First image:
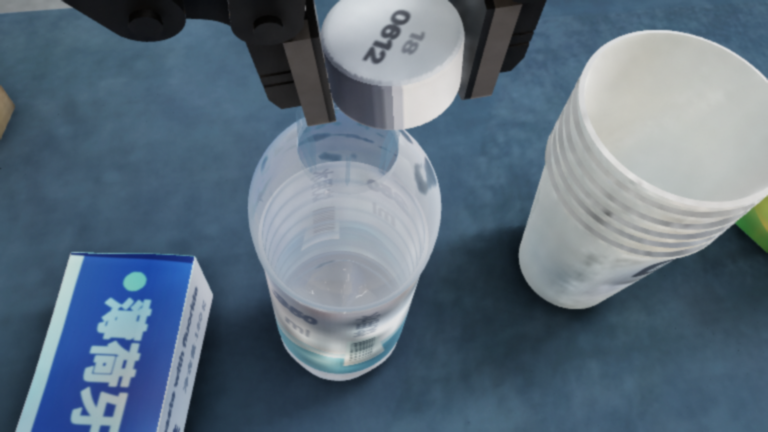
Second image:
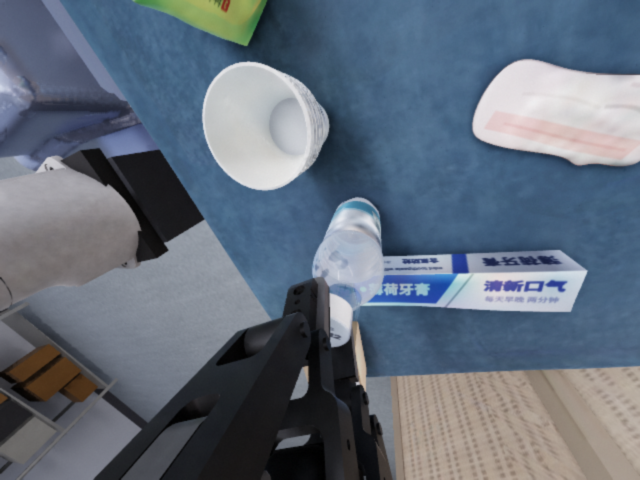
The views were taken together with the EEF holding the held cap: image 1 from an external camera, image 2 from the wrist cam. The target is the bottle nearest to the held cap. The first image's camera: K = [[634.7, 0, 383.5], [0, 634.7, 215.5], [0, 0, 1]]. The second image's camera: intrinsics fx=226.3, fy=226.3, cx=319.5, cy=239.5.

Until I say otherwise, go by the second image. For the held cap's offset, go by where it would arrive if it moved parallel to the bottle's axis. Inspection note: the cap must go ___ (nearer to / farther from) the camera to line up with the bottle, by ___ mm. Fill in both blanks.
Farther from, 7.7 mm
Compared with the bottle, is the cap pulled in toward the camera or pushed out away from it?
Pulled in
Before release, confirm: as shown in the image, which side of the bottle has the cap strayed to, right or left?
Left
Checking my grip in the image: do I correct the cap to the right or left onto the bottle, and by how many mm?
Right, 7.8 mm
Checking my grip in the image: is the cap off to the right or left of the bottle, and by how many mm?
Left, 7.8 mm
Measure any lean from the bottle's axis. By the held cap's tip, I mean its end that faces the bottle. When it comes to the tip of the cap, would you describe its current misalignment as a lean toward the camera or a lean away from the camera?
Toward
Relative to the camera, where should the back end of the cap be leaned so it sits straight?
Toward the camera
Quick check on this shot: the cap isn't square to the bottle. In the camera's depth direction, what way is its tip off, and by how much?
Toward the camera, 7°
